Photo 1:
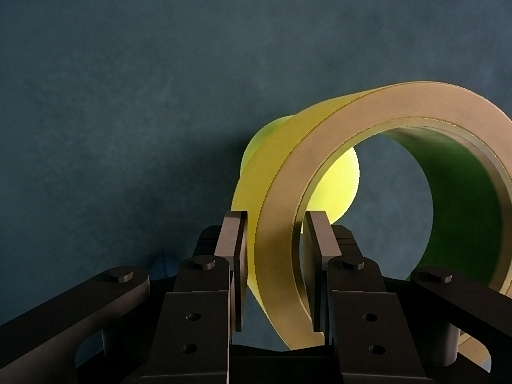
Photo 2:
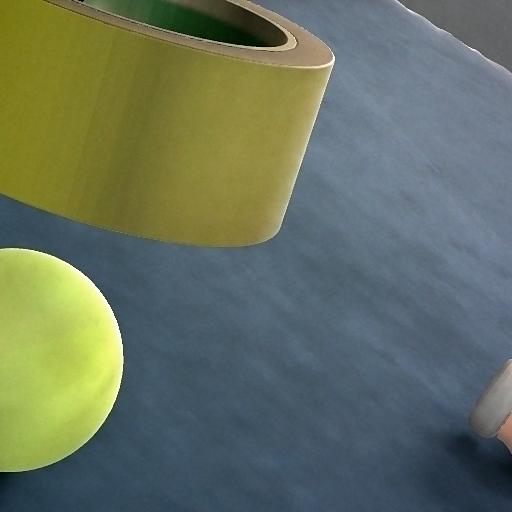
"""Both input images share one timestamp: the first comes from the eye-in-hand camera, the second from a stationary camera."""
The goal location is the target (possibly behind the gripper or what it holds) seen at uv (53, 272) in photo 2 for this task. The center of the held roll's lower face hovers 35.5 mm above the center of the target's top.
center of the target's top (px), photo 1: [320, 192]
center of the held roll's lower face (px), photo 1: [352, 218]
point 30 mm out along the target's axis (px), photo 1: [346, 214]
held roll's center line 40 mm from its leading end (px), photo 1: [398, 237]
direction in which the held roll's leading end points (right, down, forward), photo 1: [-0.20, -0.11, 0.97]
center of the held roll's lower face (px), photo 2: [101, 169]
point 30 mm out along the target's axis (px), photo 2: [94, 186]
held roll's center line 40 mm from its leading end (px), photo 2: [141, 30]
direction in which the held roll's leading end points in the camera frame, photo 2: [-0.29, 0.91, 0.30]
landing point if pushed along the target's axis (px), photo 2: [52, 271]
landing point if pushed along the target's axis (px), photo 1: [320, 191]
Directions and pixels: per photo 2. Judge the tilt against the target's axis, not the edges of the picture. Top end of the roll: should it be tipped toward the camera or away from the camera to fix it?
toward
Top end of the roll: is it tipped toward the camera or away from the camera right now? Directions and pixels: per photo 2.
away
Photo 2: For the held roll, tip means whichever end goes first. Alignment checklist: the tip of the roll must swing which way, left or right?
left
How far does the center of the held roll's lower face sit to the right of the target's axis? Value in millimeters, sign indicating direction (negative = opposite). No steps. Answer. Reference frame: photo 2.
-0.4
